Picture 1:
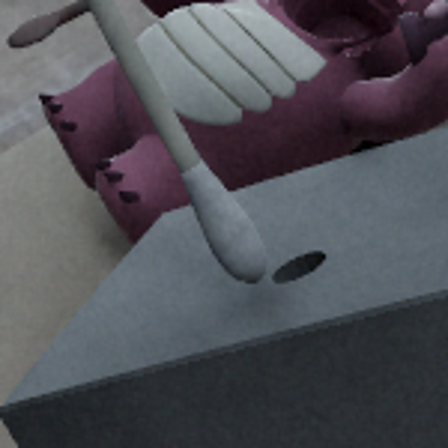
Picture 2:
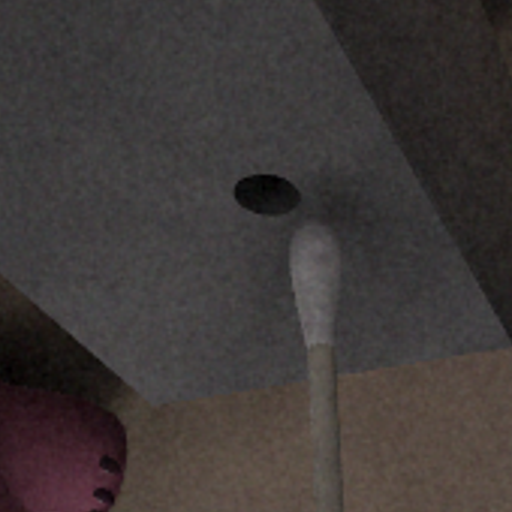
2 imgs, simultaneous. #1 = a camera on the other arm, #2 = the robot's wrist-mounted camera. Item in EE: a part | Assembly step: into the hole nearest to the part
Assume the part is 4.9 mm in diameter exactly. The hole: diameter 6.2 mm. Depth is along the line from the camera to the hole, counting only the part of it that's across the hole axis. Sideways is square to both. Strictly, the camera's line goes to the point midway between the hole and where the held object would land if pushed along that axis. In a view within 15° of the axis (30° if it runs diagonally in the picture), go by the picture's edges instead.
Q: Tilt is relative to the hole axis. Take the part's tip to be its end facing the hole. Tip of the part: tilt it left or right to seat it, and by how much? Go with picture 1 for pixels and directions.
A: Left by 5°
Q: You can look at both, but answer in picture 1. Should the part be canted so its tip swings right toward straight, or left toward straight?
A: Left
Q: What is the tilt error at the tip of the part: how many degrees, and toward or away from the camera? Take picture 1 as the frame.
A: 3° away from the camera
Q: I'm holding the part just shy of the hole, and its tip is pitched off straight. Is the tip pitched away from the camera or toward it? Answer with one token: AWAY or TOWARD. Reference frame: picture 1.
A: AWAY
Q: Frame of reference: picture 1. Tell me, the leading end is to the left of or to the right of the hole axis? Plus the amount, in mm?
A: left, 4.4 mm
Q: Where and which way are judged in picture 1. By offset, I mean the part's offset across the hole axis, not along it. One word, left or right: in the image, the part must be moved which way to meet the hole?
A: right
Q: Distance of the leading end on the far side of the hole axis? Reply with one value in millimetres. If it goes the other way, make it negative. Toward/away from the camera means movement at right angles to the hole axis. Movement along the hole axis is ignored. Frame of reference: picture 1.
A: -1.5
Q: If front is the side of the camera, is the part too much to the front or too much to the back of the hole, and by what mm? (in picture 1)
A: Too much to the front, 1.5 mm.
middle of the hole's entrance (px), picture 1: (299, 267)
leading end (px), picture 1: (258, 280)
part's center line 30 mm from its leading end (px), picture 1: (111, 22)
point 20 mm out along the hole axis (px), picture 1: (221, 91)
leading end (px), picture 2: (314, 217)
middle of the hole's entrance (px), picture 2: (266, 195)
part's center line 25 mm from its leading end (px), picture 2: (327, 461)
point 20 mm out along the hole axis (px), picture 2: (250, 385)
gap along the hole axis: 1.2 mm
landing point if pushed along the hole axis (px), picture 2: (315, 207)
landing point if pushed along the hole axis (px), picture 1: (262, 290)
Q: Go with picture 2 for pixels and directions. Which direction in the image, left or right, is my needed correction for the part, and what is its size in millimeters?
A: Left, 4.6 mm
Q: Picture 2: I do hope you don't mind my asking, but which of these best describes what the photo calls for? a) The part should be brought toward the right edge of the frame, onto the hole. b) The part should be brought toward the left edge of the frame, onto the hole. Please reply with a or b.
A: b
